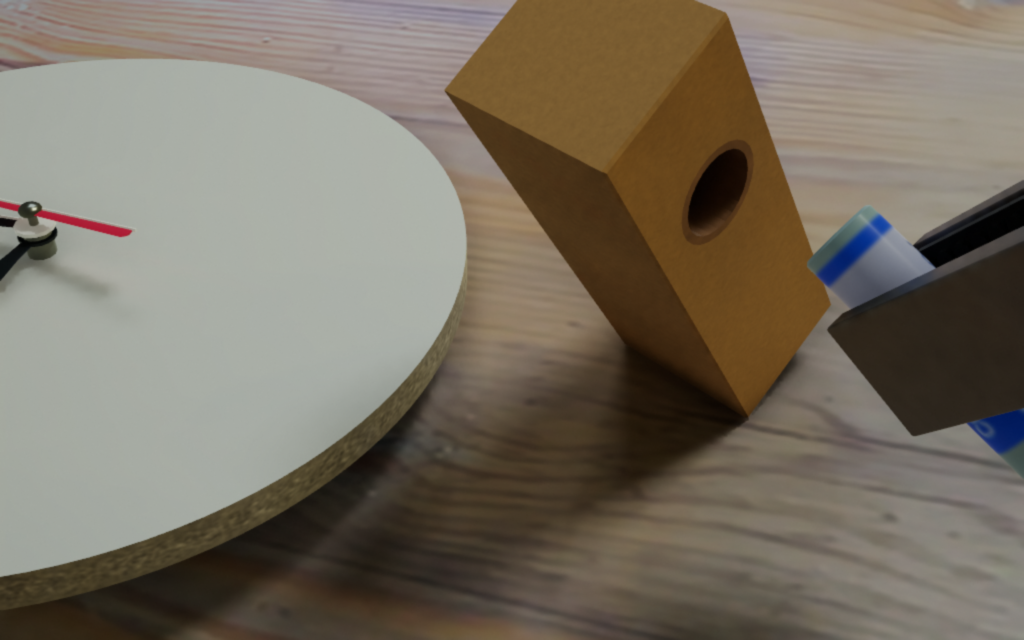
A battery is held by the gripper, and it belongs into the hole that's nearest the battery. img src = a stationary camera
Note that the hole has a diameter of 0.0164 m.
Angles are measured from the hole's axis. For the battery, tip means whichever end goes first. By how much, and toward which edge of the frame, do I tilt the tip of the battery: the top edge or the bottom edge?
18° toward the bottom edge

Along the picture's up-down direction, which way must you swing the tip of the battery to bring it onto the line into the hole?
Downward

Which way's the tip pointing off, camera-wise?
Toward the camera.

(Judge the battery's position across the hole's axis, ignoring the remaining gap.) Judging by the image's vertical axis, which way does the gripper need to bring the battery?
Down

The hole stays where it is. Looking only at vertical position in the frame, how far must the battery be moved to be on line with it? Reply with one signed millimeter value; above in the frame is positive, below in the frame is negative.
-3 mm

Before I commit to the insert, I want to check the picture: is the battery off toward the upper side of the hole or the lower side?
It's off toward the upper side in the picture.

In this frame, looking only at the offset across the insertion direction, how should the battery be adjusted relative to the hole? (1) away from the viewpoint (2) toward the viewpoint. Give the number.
1

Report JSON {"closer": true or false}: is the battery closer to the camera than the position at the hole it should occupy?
{"closer": true}

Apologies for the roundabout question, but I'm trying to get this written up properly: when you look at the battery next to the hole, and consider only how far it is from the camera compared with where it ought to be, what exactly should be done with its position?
Move it farther from the camera
